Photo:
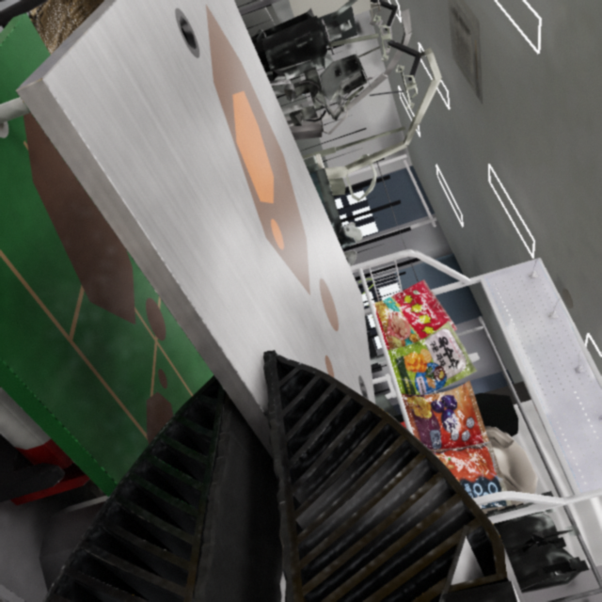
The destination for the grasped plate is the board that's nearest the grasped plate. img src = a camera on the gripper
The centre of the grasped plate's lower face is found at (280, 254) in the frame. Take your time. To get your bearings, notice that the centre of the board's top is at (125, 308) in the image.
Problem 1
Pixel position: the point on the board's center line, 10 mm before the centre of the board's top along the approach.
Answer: (159, 297)
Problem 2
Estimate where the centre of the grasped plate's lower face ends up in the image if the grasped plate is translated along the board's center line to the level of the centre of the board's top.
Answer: (124, 305)
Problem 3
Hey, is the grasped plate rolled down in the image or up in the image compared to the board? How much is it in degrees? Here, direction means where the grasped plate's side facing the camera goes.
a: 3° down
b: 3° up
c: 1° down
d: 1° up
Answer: b
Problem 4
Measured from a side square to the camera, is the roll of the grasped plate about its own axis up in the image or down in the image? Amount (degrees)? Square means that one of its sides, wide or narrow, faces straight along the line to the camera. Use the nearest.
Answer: 32° down
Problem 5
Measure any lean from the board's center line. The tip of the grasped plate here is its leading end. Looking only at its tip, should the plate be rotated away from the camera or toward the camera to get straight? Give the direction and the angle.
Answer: Toward the camera, 8°
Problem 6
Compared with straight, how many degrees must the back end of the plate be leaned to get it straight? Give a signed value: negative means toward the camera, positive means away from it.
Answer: +8°
